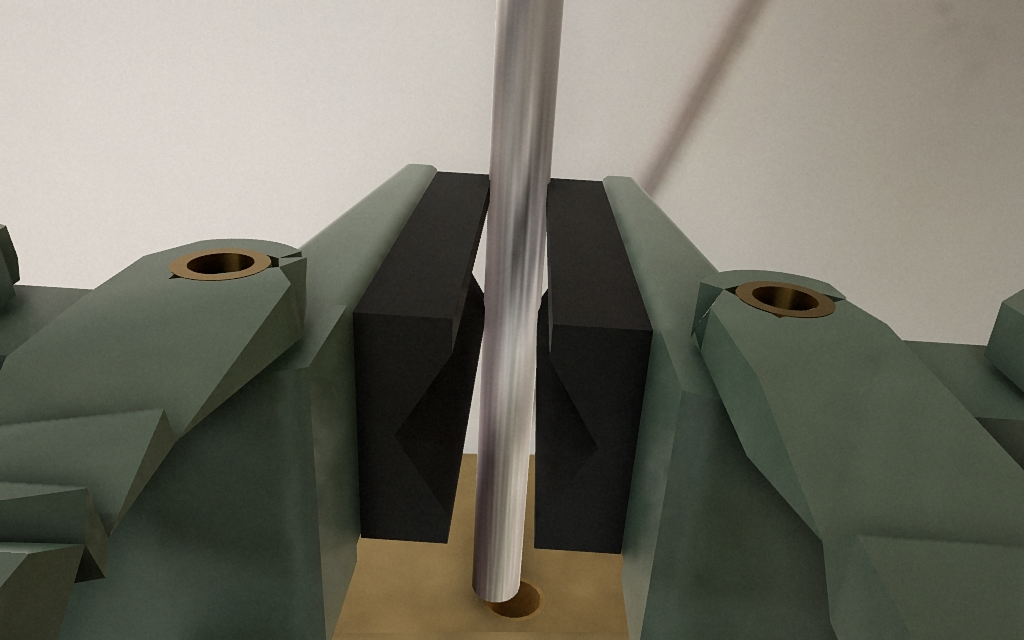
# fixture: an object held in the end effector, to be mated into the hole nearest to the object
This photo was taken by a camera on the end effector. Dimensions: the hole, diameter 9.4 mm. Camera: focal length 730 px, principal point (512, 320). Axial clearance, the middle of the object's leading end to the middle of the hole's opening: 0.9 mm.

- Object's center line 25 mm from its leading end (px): (502, 465)
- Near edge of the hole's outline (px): (512, 617)
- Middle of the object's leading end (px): (495, 585)
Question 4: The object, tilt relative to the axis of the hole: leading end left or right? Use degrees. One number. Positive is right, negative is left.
0
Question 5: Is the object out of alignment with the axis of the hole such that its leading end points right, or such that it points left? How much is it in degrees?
0°
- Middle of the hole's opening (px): (513, 598)
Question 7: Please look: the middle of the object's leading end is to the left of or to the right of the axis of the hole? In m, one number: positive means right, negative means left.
-0.0031
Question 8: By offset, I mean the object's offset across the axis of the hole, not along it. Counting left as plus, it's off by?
3.1 mm
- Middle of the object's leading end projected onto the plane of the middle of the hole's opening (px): (495, 590)
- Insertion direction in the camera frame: [-0.05, 0.94, 0.33]
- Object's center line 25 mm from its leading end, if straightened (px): (502, 458)
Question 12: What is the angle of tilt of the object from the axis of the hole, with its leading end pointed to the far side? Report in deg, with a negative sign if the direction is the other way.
+5
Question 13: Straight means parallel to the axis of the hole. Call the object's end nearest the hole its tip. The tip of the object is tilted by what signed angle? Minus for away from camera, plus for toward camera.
-5°
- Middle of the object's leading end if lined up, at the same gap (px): (513, 593)
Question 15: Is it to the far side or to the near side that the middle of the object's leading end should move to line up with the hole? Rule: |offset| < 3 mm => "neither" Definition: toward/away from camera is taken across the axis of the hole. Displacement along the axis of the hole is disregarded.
neither
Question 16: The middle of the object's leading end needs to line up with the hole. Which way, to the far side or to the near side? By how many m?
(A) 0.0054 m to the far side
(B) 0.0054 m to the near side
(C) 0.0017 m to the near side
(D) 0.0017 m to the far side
C
